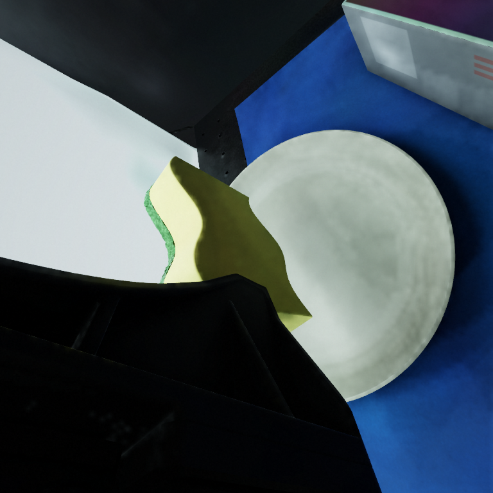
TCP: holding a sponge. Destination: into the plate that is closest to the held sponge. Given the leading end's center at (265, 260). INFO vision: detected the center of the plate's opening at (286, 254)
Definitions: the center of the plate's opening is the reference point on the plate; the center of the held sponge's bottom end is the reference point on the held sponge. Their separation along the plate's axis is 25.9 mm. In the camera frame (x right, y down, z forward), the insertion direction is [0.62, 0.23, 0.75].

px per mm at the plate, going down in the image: 1.3

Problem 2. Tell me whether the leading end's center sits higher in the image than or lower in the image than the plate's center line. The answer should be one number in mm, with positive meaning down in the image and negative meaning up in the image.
9.5

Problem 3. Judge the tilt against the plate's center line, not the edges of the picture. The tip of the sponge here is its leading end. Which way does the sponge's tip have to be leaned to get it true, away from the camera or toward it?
Away

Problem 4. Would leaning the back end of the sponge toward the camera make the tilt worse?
No
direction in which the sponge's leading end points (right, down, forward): [0.69, 0.26, 0.67]

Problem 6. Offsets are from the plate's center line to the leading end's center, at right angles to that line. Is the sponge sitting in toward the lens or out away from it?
in
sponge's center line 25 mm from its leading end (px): (238, 251)
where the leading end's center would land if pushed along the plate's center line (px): (285, 267)
